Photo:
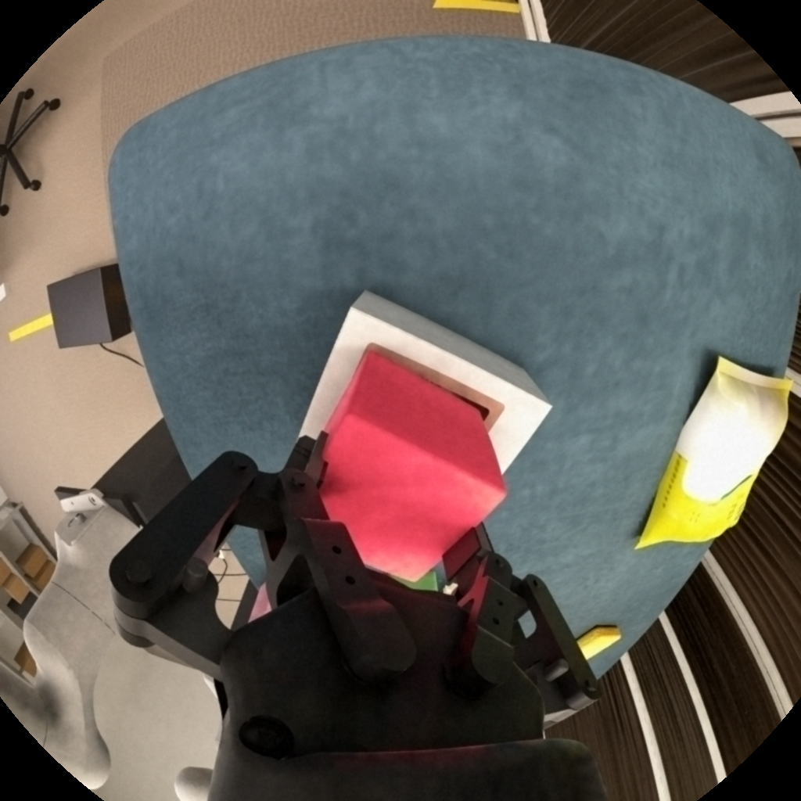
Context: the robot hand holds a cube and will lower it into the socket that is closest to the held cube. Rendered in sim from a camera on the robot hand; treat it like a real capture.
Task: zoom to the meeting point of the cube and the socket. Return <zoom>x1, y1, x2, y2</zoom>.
<zoom>230, 300, 560, 630</zoom>
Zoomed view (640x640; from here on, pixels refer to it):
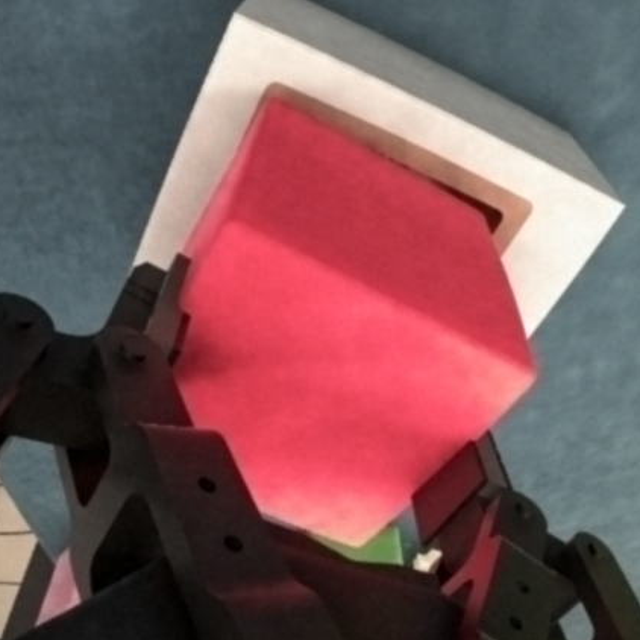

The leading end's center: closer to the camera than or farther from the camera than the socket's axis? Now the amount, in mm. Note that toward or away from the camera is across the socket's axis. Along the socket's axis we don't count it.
Closer, 6 mm

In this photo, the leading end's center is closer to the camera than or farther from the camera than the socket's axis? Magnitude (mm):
Closer, 6 mm

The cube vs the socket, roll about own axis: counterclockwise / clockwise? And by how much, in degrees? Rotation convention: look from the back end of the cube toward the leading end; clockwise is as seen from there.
Clockwise, 5°

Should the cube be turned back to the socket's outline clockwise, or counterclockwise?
counterclockwise

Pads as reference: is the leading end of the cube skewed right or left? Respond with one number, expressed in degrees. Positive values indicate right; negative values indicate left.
0
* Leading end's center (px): (320, 247)
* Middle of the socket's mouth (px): (343, 261)
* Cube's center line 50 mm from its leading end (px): (310, 361)
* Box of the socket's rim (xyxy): [193, 108, 507, 380]
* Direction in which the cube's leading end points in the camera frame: [0.03, -0.45, 0.89]
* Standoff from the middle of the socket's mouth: 2 mm
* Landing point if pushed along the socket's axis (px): (320, 243)
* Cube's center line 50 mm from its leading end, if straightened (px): (311, 359)
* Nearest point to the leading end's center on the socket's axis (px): (343, 265)
